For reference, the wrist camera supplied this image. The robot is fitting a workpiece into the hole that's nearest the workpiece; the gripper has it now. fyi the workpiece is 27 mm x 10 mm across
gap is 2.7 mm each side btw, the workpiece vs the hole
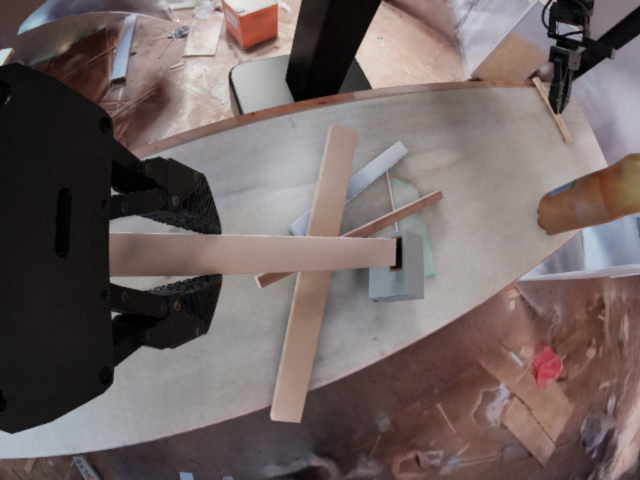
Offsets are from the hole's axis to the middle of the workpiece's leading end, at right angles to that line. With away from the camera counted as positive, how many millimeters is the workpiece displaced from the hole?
-6.5 mm
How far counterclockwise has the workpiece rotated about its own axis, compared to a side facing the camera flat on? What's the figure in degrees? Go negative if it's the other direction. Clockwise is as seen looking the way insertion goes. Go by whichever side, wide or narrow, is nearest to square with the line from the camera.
-4.4
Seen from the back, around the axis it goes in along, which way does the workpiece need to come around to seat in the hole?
Counterclockwise
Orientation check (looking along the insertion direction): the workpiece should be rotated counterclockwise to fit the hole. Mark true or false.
True
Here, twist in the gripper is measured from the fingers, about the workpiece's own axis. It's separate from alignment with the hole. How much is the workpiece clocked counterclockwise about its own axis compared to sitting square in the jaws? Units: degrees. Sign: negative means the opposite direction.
-5.2
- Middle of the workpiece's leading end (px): [392, 252]
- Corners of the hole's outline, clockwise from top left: [390, 240], [401, 237], [401, 267], [390, 269]
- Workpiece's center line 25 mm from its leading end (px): [374, 252]
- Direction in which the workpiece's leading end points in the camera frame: [0.82, 0.01, 0.58]
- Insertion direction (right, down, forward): [0.78, 0.25, 0.58]
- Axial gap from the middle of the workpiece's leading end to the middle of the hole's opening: 13.9 mm
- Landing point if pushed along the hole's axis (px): [400, 255]
